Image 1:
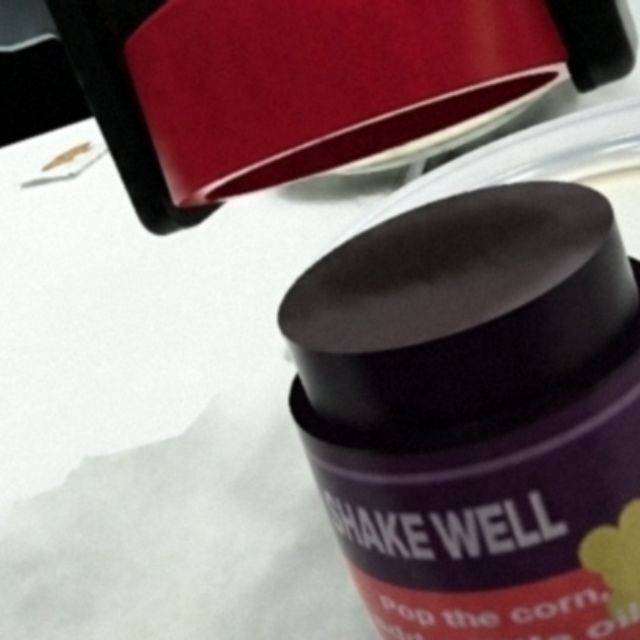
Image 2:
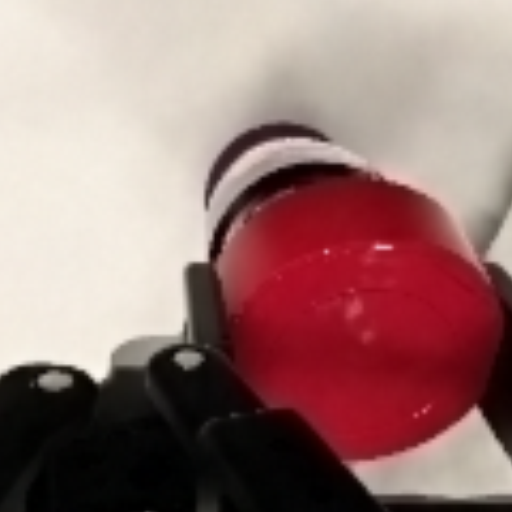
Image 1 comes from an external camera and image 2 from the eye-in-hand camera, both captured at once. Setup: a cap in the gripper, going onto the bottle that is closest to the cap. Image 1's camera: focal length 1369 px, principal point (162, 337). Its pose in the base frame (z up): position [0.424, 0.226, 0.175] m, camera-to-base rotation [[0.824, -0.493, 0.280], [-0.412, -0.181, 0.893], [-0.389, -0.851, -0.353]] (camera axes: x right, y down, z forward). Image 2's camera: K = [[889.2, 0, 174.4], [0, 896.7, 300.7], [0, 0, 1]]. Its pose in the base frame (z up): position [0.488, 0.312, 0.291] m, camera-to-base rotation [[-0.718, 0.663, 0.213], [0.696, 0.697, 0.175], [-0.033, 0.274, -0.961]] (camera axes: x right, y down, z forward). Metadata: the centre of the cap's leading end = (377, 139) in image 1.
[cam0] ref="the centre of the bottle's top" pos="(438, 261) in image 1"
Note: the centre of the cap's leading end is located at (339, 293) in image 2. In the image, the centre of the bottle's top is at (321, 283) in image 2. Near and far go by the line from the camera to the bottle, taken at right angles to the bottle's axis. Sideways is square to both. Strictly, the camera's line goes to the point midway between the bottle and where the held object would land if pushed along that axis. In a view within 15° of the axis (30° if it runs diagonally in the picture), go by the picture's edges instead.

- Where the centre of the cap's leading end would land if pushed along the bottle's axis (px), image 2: (326, 270)
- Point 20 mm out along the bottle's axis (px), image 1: (383, 112)
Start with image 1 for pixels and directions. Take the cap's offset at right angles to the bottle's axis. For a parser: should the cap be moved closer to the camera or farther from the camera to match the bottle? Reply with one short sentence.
It should be moved farther from the camera.
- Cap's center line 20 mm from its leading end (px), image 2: (360, 363)
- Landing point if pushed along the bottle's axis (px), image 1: (427, 273)
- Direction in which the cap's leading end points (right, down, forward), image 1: [0.32, 0.95, 0.00]
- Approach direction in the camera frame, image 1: [0.39, 0.85, 0.35]
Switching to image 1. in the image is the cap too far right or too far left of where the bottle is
too far left
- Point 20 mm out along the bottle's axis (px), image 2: (334, 310)
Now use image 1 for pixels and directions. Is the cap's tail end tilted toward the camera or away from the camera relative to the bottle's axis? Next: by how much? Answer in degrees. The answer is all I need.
Away, 21 degrees
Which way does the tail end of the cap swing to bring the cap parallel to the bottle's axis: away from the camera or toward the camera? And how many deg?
Toward, 21 degrees
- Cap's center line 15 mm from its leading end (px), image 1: (336, 16)
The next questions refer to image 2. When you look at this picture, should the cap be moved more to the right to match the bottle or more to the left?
left
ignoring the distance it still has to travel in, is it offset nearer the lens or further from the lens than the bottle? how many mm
nearer the lens, 1.9 mm
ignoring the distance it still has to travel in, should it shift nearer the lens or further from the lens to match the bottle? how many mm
further from the lens, 1.9 mm
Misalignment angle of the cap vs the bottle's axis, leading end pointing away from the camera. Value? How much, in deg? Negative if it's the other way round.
-20
